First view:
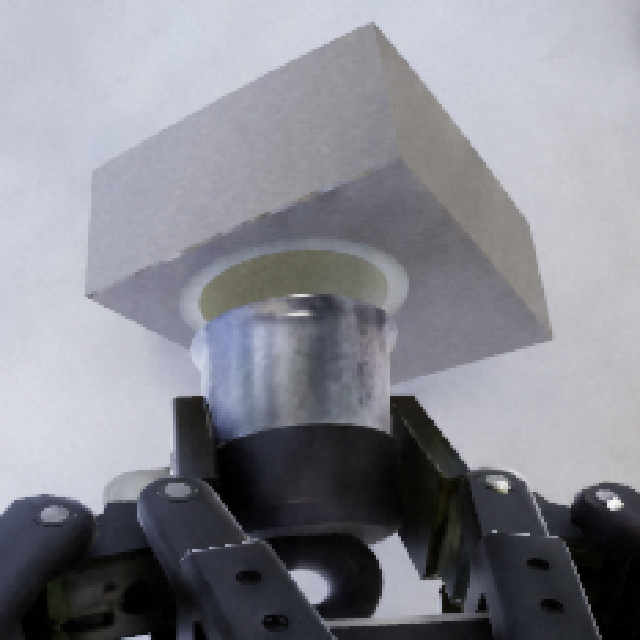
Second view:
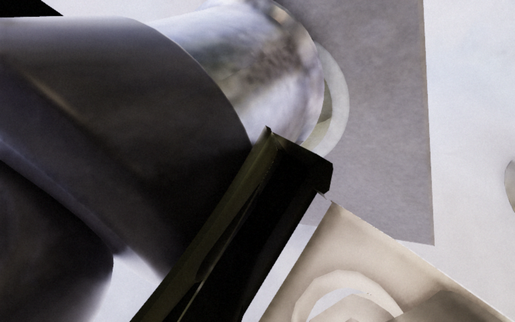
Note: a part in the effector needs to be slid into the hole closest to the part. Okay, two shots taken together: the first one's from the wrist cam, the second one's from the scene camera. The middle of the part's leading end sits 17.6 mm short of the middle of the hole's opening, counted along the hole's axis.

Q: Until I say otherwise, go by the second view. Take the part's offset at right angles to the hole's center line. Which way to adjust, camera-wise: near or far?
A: Far.
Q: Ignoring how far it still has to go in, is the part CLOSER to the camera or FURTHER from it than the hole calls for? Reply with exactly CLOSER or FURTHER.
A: CLOSER
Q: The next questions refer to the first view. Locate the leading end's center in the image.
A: [293, 343]
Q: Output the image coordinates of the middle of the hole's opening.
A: [293, 300]
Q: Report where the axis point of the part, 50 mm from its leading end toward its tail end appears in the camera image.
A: [307, 585]
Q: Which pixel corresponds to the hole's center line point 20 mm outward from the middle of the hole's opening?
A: [298, 379]
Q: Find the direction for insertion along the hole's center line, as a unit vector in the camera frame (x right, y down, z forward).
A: [-0.01, -0.96, 0.29]
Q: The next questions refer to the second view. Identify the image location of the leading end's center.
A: [239, 93]
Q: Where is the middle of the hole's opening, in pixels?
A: [267, 110]
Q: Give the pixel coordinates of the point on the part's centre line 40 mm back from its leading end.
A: [73, 199]
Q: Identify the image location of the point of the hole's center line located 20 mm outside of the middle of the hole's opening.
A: [235, 138]
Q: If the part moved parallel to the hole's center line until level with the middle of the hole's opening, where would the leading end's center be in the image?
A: [271, 73]
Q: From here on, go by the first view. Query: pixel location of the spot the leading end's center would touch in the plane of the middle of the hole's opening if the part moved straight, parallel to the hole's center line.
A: [288, 271]
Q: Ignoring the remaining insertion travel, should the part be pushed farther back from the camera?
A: Yes.
